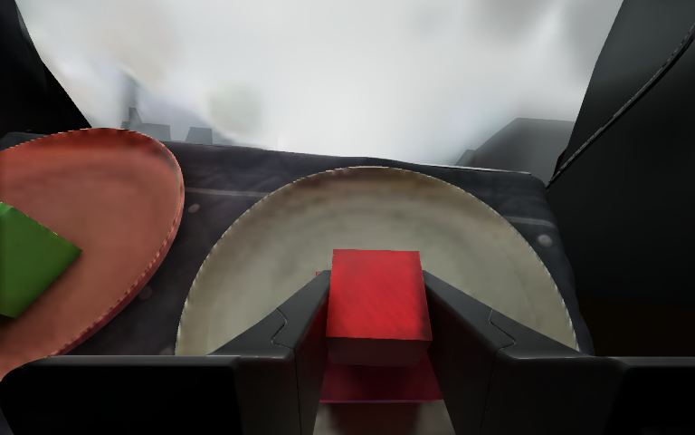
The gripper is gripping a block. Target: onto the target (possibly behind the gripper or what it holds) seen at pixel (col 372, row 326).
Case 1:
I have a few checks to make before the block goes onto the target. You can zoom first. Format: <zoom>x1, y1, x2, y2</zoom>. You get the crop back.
<zoom>230, 150, 510, 430</zoom>
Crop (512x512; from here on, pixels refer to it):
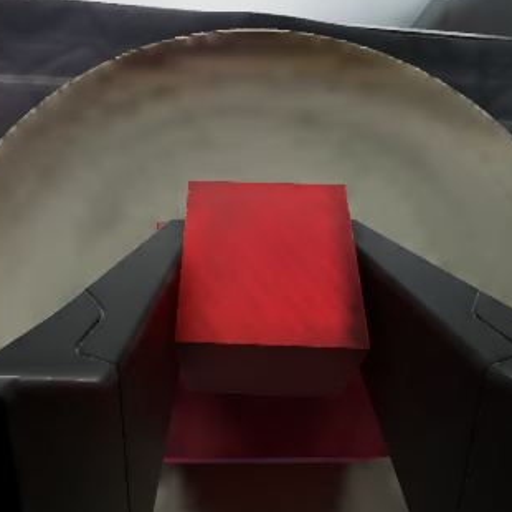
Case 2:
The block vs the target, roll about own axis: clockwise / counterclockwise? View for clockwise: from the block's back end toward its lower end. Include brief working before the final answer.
Across its lower end, its midline runs from (190, 317) to (329, 322)
Matched to the target, that would run from (190, 320) to (329, 319)
So it's rolled about 2° clockwise
Answer: Clockwise
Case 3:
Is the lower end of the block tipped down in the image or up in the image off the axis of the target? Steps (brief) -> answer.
Lower end at (259, 319)
20 mm back along its center line: (265, 279)
If it were straight, that would be at (264, 293)
The difference has a component of 13.9 px up in the image
At about 5.49 px/mm, that's 13.9 / 5.49 = 2.5 mm
Its back end leans asin(2.5 / 20) = 7° that way, so its lower end points down in the image
Answer: Down
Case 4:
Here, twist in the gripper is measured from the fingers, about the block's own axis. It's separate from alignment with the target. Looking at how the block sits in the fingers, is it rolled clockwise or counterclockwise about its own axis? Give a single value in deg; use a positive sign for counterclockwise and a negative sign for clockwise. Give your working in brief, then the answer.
Across its lower end, its midline runs from (190, 317) to (329, 322)
Square in the fingers, that would run from (190, 320) to (329, 319)
So it's rolled about 2° clockwise
Answer: -2
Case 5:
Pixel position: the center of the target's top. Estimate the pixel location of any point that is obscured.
(260, 323)
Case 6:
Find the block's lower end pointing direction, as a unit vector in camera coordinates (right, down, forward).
[0.01, 0.66, 0.75]
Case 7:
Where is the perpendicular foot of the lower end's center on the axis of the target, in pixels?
(261, 318)
